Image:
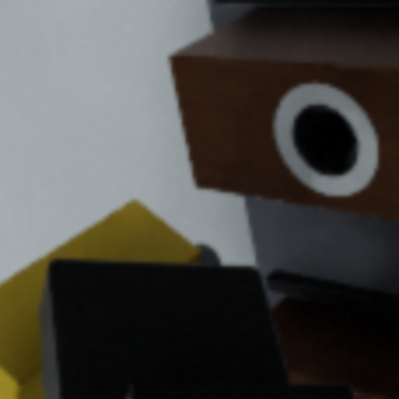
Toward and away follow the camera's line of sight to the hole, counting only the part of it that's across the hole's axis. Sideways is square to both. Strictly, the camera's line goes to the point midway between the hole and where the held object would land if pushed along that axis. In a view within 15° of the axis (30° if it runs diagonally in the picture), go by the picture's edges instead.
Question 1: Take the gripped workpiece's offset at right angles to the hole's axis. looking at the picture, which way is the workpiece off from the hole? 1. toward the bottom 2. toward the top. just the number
1
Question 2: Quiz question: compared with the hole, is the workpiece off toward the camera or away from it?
Away from it
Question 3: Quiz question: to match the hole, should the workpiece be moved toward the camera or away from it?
Toward it
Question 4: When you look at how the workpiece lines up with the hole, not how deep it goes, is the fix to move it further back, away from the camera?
No
